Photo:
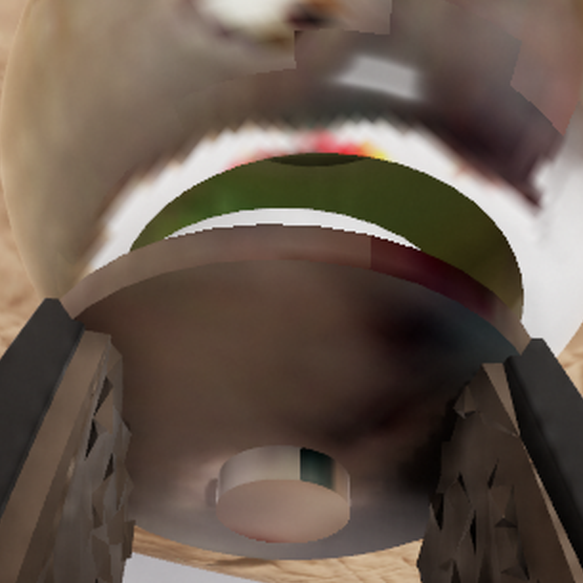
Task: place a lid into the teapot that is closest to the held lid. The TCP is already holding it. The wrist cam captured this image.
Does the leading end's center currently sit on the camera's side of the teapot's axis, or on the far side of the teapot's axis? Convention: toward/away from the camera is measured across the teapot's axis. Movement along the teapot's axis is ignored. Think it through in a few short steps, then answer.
Leading end at (288, 354), teapot at (321, 328)
Gap along the axis ≈ 1.6 mm
Pushed straight in, it lands at (288, 342)
Its miss has a component of 13.9 px away from the camera
Scale that way ≈ 7.14 px/mm
Offset = 13.9 / 7.14 = 1.9 mm
Final answer: far side

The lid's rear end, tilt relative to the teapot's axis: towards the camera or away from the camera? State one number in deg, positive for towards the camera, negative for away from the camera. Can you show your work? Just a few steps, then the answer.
Leading end at (288, 354)
10 mm back along its center line: (285, 439)
If it were straight, that would be at (286, 438)
The difference has a component of 1.3 px away from the camera
At about 6.66 px/mm, that's 1.3 / 6.66 = 0.2 mm
Its rear end leans asin(0.2 / 10) = 1° that way, so its leading end points towards the camera
Final answer: -1

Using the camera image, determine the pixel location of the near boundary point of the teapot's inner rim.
(325, 151)

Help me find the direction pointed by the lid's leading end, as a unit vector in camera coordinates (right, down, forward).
[-0.02, -0.65, 0.76]

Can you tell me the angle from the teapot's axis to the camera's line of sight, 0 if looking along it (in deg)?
45 deg

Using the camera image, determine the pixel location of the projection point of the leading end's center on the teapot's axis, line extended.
(321, 340)
